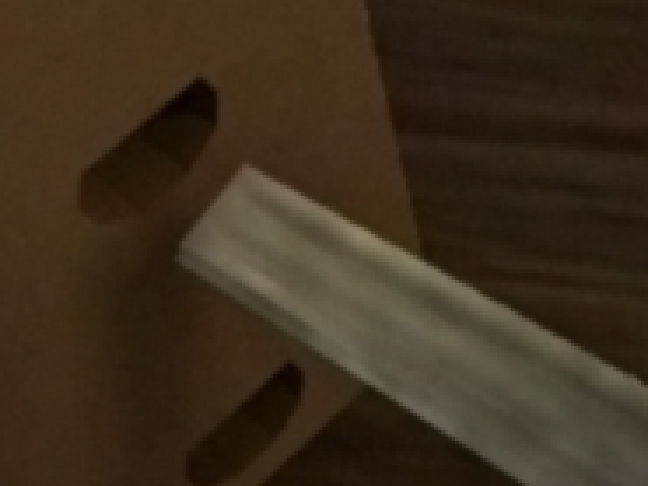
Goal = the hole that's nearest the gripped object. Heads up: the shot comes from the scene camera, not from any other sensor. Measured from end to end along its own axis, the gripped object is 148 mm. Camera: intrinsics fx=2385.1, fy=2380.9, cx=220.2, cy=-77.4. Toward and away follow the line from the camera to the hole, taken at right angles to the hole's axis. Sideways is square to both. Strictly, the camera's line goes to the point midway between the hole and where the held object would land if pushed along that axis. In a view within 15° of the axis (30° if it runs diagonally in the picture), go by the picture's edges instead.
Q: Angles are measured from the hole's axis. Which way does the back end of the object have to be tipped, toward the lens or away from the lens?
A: Toward the lens

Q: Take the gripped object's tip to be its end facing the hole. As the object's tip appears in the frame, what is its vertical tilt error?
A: Tip tilted down

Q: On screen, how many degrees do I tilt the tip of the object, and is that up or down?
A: 7°, up
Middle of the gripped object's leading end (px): [213, 214]
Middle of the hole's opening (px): [152, 159]
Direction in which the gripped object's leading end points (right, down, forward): [-0.81, -0.43, 0.39]
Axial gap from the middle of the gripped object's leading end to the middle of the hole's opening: 7.9 mm
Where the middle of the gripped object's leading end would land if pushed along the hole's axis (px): [149, 164]
